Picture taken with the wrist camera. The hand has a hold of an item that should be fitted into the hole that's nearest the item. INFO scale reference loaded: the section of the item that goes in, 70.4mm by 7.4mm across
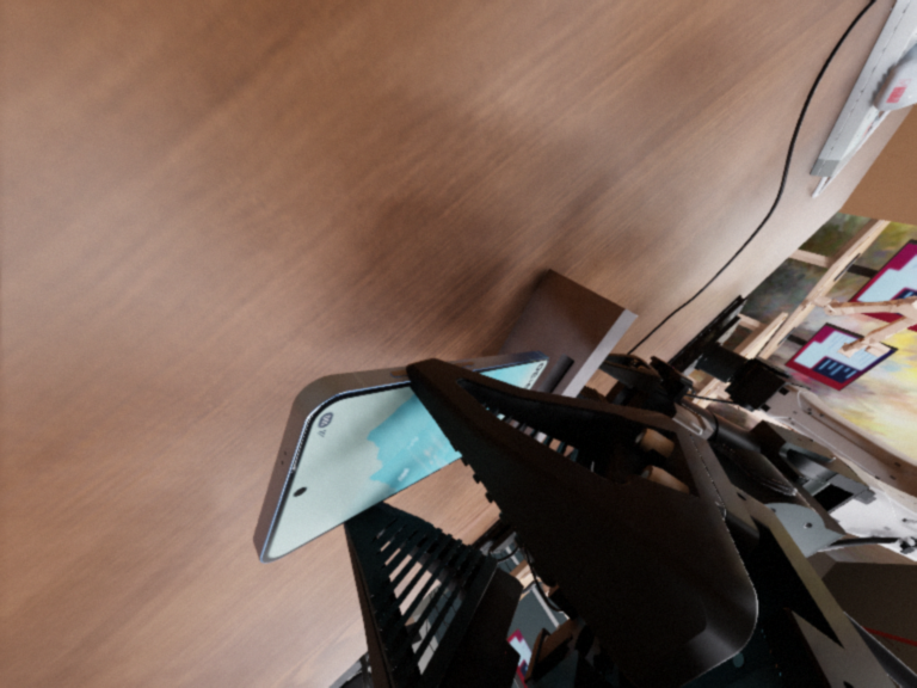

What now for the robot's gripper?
Tilt the item's tail end 8° toward the top of the picture and 7° further from the camera, pivoting on its leading end. Shift the item 1 mm toward the bottom of the picture. Then slide it straight in.
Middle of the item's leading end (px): (519, 396)
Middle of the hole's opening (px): (540, 397)
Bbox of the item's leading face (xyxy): [493, 354, 549, 434]
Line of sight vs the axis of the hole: 31°
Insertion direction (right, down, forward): [0.72, 0.10, 0.69]
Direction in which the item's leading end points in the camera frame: [0.61, -0.02, 0.79]
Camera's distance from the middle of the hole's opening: 22.5 cm
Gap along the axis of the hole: 28 mm
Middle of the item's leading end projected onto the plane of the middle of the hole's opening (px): (541, 395)
